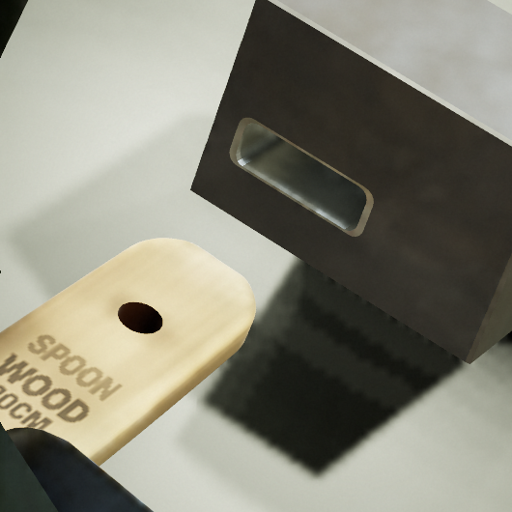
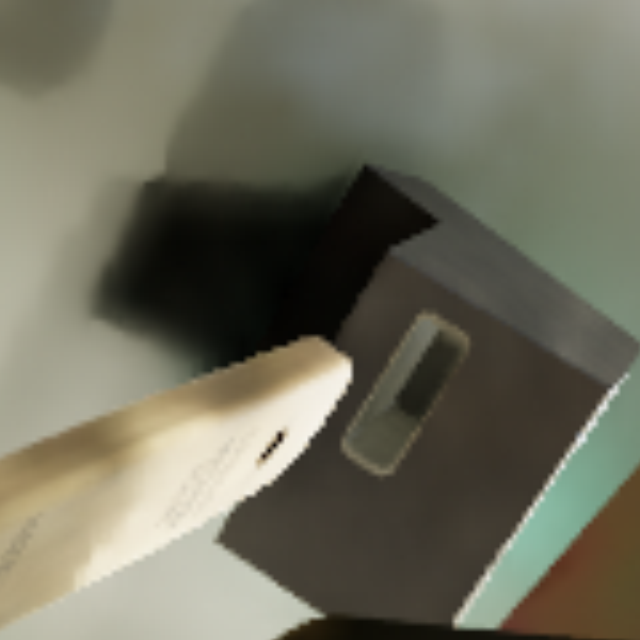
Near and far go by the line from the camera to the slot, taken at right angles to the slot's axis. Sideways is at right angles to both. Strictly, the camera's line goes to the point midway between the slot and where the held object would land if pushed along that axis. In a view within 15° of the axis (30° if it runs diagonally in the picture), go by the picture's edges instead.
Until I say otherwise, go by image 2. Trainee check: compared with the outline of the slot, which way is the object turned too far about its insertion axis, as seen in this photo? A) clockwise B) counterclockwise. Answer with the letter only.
A
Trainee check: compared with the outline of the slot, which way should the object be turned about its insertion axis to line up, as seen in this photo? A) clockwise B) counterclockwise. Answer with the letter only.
B
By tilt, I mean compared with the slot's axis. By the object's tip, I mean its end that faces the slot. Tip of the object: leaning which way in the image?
Right
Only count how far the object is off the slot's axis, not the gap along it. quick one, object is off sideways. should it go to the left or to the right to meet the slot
to the right
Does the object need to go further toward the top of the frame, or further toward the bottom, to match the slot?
Further toward the bottom
